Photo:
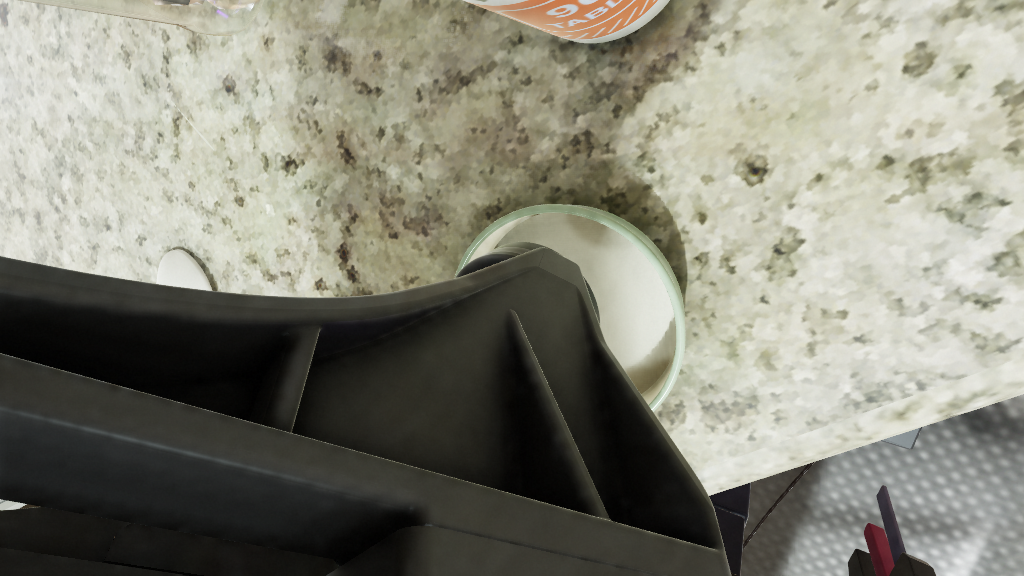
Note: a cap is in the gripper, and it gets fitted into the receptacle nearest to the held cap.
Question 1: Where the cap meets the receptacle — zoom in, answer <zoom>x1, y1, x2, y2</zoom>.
<zoom>320, 0, 890, 570</zoom>
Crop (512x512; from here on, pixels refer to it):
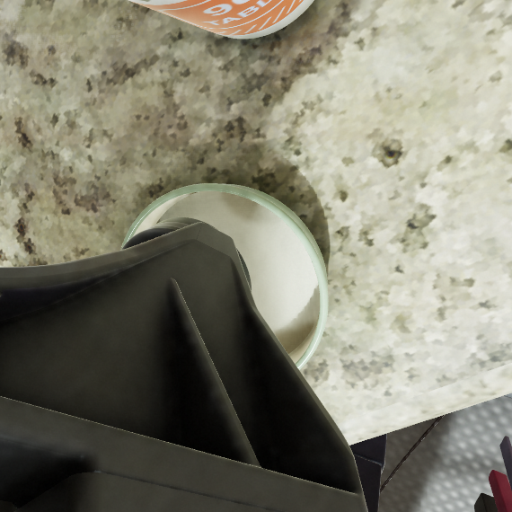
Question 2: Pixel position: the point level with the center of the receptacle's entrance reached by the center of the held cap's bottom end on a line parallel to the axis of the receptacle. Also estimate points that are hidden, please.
[205, 268]
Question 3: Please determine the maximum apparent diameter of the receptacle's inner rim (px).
211 px
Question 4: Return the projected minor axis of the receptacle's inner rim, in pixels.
184 px
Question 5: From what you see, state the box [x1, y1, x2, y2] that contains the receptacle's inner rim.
[121, 191, 319, 390]
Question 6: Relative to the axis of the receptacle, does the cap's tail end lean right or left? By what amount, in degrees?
left, 7°
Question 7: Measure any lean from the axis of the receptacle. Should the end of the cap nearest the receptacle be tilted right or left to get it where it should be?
left
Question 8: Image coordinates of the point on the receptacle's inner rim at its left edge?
[121, 280]
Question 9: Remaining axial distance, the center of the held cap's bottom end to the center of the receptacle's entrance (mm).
12.5 mm
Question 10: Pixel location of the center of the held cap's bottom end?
[191, 279]
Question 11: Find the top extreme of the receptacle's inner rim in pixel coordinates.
[215, 190]
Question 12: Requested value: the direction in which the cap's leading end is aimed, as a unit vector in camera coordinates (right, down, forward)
[0.51, -0.34, 0.79]
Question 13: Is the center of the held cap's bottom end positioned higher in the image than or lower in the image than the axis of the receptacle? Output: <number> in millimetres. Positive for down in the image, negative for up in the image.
-9.1
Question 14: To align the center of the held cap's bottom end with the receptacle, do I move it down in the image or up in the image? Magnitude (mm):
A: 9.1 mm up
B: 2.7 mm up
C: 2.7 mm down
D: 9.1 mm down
D
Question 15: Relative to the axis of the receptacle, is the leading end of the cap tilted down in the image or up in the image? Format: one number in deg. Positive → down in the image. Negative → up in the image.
-6
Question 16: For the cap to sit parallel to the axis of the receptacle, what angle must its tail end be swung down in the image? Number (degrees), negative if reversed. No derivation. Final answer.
-6
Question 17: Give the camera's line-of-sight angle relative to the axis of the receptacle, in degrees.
28°
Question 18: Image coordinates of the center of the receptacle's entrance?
[212, 295]
